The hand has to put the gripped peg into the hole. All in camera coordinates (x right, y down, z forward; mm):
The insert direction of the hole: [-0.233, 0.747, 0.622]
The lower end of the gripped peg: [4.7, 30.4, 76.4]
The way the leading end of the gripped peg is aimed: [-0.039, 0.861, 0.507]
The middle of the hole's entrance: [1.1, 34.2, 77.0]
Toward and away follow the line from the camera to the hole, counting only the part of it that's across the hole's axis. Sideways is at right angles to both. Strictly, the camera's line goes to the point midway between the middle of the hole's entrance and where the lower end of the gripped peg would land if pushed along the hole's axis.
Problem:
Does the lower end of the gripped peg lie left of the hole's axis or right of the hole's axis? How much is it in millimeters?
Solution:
Right, 1.6 mm
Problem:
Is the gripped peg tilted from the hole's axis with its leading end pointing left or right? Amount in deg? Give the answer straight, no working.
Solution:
Right, 14 degrees
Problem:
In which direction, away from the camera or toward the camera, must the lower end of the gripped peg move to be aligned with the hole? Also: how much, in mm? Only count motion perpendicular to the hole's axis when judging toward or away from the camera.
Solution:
Toward, 3.0 mm
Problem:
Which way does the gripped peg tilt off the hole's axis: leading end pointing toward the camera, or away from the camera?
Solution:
Toward
